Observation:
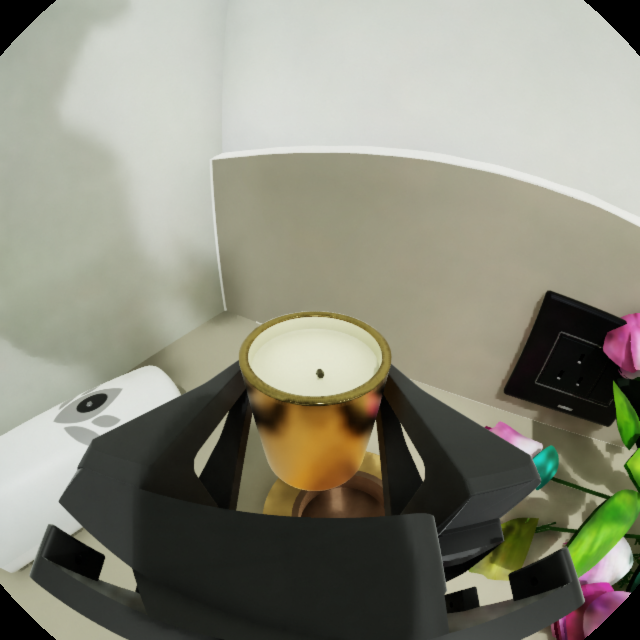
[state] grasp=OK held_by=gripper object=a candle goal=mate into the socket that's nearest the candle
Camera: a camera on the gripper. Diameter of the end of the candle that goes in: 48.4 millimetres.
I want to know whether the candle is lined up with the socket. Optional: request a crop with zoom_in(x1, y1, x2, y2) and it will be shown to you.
zoom_in(170, 270, 520, 620)
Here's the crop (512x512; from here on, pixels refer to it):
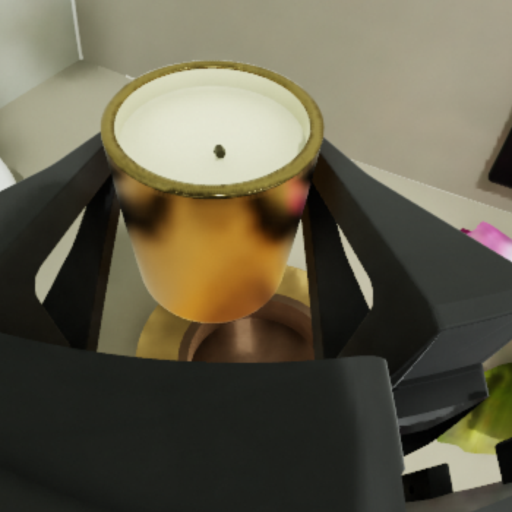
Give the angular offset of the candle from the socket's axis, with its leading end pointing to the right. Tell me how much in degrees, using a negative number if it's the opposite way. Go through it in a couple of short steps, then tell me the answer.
Leading end at x=212, y=263
50 mm back along its center line: x=212, y=152
If it were straight, that would be at x=214, y=155
The difference has a component of 3.1 px to the left
At about 3.99 px/mm, that's 3.1 / 3.99 = 0.8 mm
Its tail end leans asin(0.8 / 50) = 1° that way, so its leading end points to the right
Final answer: 1
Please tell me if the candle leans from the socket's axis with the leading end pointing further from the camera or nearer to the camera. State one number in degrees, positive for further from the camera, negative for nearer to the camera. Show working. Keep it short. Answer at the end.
If it were straight, the candle would be seen about 32° from end-on
It's seen about 33° from end-on
Its tail end leans 33 - 32 = 1° further from the camera, so its leading end points nearer to the camera
Final answer: -1
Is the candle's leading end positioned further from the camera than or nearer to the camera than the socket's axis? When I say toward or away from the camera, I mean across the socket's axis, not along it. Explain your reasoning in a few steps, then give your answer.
Leading end at x=212, y=263, socket at x=260, y=359
Gap along the axis ≈ 27.4 mm
Pushed straight in, it lands at x=211, y=300
Its miss has a component of 52.2 px further from the camera
Scale that way ≈ 2.37 px/mm
Offset = 52.2 / 2.37 = 22.0 mm
Final answer: further
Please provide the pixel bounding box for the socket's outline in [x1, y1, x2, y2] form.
[187, 299, 331, 425]
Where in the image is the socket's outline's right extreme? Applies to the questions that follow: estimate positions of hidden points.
x=331, y=363
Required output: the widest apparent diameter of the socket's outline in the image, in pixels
144 px
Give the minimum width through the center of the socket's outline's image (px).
126 px
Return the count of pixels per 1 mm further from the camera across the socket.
2.5
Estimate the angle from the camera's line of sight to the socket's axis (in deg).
20 deg
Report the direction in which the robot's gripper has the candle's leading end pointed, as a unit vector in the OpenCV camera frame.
[-0.01, 0.86, 0.51]
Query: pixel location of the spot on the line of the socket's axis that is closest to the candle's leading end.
x=270, y=330
